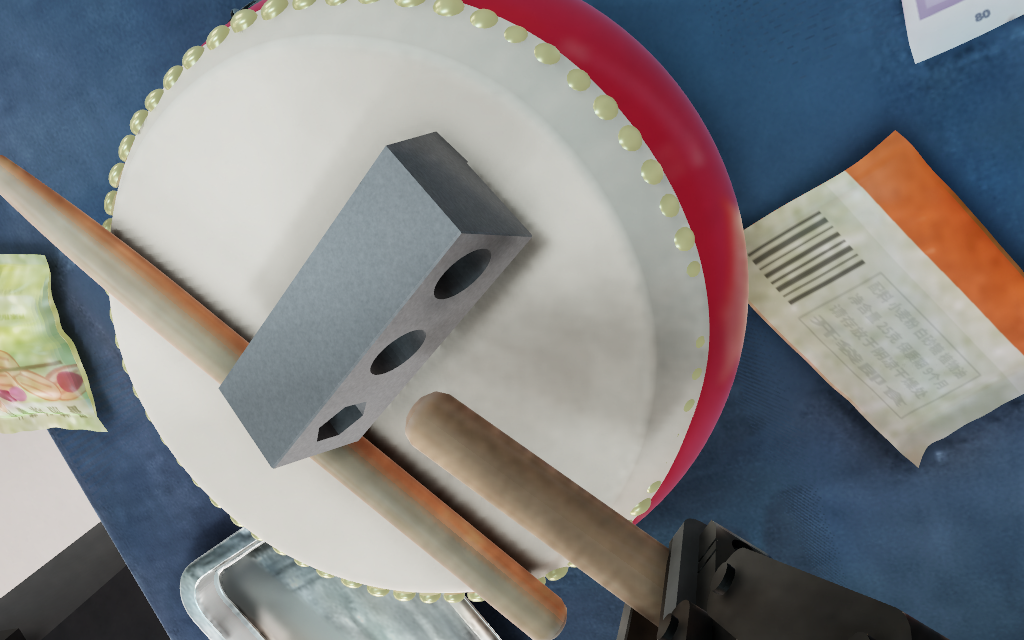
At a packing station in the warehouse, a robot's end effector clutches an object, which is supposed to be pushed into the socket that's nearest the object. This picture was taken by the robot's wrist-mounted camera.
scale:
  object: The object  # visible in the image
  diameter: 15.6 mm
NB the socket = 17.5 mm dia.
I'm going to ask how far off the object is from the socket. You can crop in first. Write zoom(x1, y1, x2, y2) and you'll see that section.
zoom(210, 240, 600, 630)
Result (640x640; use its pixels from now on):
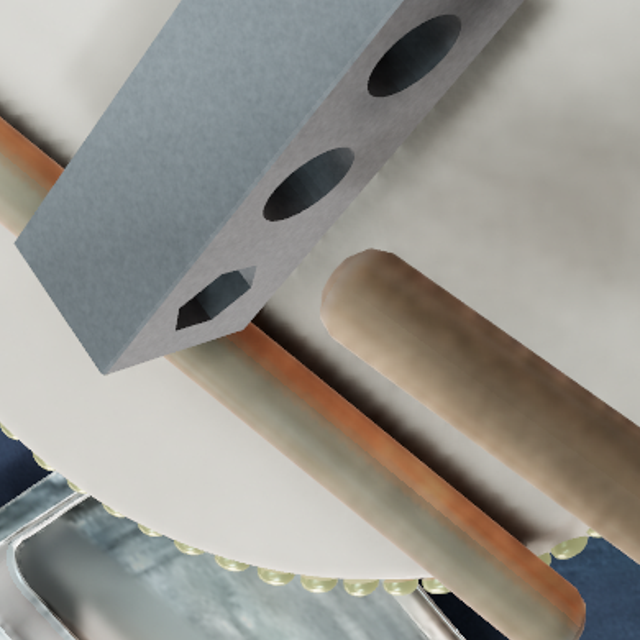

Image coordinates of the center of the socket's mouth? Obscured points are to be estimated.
(309, 184)

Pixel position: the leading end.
(338, 277)

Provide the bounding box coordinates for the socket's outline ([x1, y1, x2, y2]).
[262, 147, 354, 221]

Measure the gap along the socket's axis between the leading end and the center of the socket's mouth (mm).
16 mm

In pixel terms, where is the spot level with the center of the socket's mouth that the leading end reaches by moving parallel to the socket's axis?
(279, 200)

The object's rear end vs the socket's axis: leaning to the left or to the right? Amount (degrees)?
right, 16°

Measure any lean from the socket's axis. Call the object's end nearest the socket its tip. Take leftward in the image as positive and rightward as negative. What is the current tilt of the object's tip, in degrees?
16°

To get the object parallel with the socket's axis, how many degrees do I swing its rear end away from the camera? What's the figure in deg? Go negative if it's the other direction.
0

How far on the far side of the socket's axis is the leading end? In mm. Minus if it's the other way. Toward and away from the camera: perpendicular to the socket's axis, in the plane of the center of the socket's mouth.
-2

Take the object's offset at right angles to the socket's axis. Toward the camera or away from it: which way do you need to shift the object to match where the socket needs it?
Away

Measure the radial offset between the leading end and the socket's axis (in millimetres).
6 mm
